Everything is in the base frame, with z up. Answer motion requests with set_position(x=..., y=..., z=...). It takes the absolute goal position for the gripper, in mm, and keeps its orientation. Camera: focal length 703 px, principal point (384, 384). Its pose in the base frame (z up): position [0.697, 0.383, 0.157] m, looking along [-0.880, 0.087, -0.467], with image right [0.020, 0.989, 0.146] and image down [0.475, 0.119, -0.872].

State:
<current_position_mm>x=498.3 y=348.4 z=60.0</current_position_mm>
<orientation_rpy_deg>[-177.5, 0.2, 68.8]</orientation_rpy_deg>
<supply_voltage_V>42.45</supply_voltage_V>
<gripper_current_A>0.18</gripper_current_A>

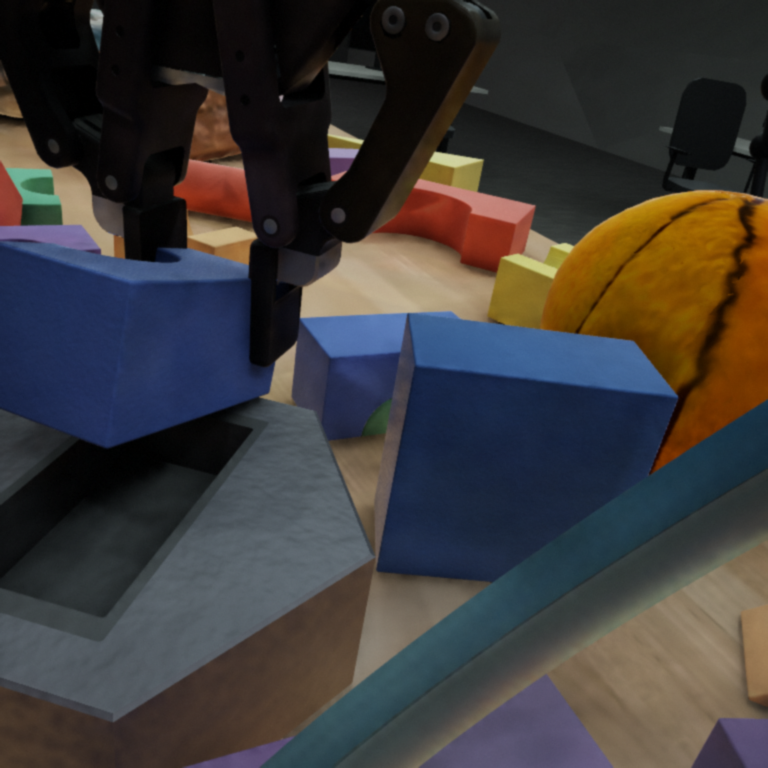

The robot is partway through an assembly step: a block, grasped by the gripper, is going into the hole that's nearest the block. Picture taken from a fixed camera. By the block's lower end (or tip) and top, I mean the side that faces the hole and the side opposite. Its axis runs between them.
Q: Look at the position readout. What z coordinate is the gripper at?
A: 60.0

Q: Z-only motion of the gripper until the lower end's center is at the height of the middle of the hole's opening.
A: set_position(x=498.3, y=348.4, z=50.0)

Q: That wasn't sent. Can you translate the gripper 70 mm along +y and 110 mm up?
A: set_position(x=498.3, y=418.4, z=170.0)
